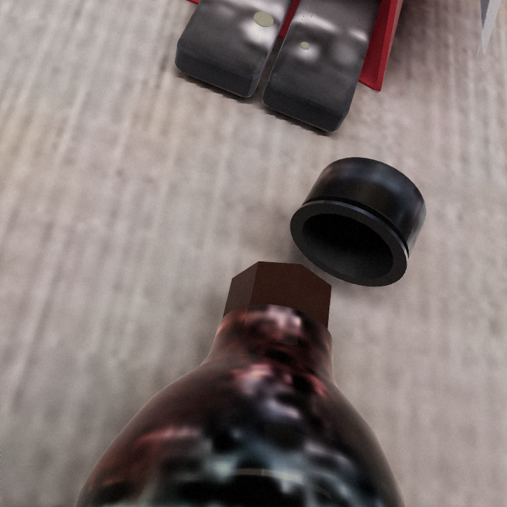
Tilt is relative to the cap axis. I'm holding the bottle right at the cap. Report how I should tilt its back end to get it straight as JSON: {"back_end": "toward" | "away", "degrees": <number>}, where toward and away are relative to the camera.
{"back_end": "away", "degrees": 12.0}
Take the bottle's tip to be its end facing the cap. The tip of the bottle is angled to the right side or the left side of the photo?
It is angled to the left side.
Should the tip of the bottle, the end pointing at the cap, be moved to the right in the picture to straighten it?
Yes
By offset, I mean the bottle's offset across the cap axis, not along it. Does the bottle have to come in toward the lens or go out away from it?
in
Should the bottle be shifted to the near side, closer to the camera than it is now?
Yes
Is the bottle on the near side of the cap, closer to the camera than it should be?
No
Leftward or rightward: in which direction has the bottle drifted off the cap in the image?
Leftward
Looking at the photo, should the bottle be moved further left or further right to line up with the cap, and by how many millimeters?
Further right, 8 mm
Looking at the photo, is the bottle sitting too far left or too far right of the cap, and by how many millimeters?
Too far left, 8 mm
